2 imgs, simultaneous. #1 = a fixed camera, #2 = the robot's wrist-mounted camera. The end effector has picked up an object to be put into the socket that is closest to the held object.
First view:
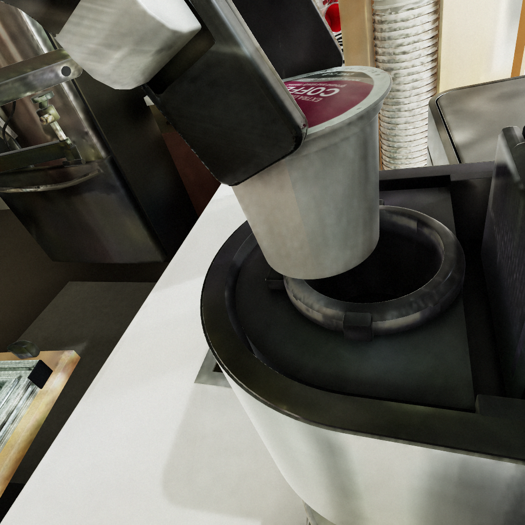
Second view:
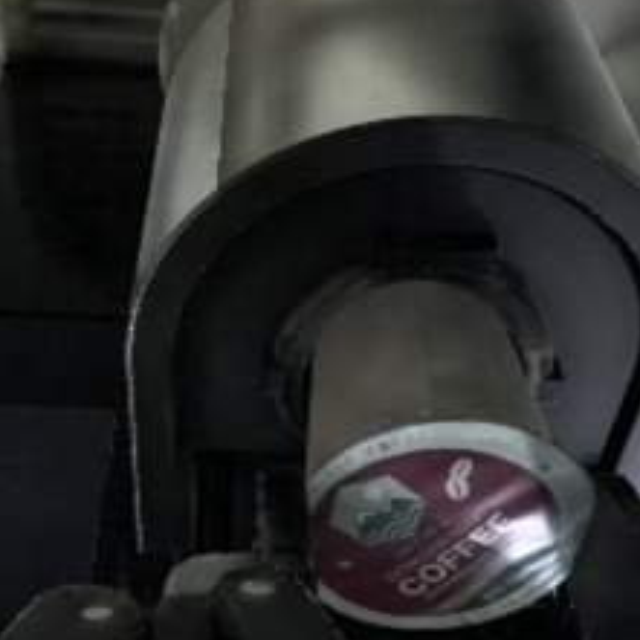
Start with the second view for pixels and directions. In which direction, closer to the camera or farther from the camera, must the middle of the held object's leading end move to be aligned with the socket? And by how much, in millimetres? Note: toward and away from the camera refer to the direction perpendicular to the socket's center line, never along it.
farther, 14 mm
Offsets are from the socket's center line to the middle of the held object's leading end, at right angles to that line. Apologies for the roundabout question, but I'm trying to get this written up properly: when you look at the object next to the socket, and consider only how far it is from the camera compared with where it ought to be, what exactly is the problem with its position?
It's too close to the camera
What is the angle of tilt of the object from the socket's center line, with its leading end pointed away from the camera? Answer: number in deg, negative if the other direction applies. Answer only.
2
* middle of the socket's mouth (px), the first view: (366, 250)
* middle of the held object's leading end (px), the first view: (320, 241)
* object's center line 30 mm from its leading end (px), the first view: (299, 156)
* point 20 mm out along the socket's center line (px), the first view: (360, 198)
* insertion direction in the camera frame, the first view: [0.25, 0.74, 0.62]
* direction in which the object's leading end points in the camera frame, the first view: [0.28, 0.75, 0.60]
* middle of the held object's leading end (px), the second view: (410, 358)
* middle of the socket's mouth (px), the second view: (412, 389)
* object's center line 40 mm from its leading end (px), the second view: (435, 513)
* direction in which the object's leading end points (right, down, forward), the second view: [-0.01, -0.68, 0.74]
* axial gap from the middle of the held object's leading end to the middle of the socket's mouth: 7 mm
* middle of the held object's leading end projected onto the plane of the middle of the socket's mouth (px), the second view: (407, 336)
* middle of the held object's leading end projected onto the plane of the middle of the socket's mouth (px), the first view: (323, 256)
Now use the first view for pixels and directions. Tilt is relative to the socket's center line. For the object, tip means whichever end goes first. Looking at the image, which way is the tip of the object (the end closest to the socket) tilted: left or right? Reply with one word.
right
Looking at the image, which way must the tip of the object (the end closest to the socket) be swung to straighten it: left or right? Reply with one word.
left
